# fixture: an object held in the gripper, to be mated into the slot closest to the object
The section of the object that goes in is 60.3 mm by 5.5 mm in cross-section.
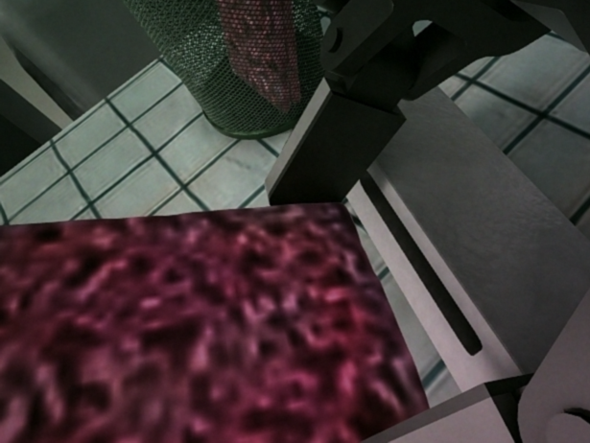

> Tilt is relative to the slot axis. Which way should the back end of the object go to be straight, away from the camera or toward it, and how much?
Toward the camera, 4 degrees.
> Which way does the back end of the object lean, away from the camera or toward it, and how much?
Away from the camera, 4 degrees.
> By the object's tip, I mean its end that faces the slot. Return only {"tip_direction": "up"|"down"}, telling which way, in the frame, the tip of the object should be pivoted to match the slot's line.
{"tip_direction": "up"}
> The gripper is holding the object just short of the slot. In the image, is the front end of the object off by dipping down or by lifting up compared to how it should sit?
down
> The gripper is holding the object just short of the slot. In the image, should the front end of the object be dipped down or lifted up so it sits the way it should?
up
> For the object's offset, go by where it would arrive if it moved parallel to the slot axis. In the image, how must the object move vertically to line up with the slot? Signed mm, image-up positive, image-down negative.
+9 mm
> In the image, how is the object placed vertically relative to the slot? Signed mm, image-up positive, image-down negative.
-9 mm
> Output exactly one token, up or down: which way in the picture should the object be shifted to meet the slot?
up
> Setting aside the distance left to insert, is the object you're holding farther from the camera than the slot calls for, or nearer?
Nearer
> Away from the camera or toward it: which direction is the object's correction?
Away from the camera.
